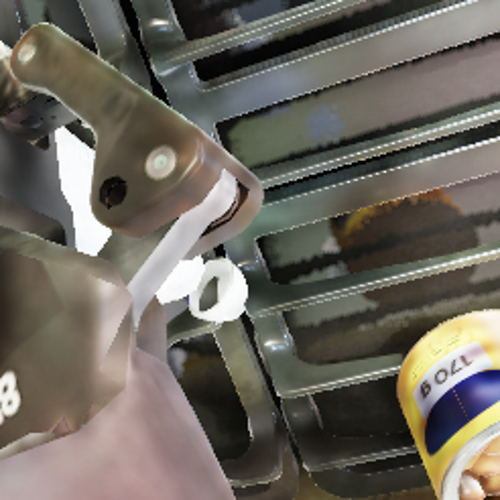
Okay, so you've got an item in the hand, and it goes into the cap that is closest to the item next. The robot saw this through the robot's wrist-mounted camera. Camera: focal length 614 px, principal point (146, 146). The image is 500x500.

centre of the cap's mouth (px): (209, 285)
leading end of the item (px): (180, 271)
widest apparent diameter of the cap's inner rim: 57 px
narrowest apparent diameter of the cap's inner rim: 33 px
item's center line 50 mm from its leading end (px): (110, 234)
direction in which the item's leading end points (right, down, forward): [0.60, 0.43, 0.68]
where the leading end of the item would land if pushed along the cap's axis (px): (220, 296)

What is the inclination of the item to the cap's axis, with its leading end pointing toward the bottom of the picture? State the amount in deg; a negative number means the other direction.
-3

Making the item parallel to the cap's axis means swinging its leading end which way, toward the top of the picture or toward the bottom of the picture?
down

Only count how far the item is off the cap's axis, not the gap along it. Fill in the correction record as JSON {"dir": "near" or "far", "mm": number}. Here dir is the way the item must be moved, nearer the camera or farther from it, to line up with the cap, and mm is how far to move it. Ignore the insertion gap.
{"dir": "far", "mm": 11.9}

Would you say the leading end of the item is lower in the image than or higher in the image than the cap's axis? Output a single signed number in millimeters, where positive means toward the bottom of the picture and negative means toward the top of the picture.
1.3

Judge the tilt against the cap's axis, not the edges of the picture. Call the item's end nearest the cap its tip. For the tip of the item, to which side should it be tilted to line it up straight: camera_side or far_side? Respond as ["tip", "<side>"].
["tip", "camera_side"]

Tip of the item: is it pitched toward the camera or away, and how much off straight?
Away, 19°
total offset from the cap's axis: 12.0 mm
